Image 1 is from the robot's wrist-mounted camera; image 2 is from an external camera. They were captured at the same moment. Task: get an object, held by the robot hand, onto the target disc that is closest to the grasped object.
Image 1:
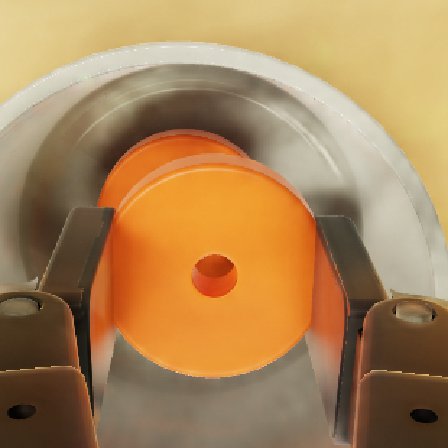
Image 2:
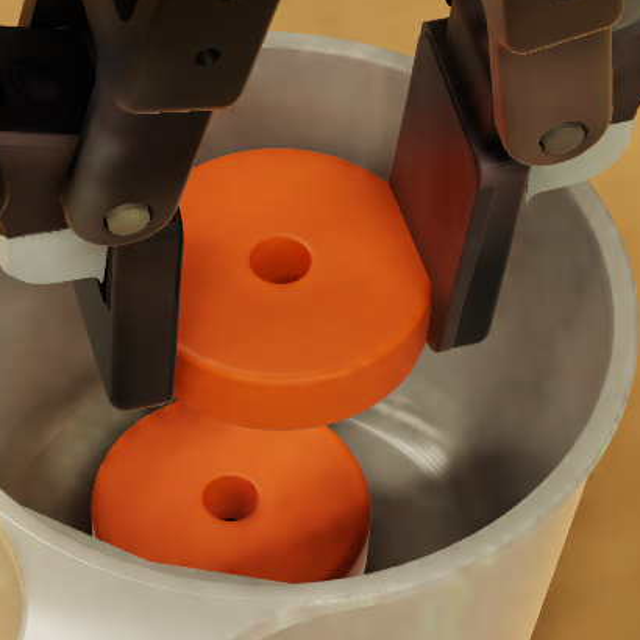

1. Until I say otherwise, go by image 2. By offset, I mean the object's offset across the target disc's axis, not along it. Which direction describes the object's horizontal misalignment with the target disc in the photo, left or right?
Right
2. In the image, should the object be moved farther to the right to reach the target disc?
No
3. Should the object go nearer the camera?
Yes
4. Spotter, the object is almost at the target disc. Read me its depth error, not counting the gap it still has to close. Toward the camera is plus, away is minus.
-4.6 mm
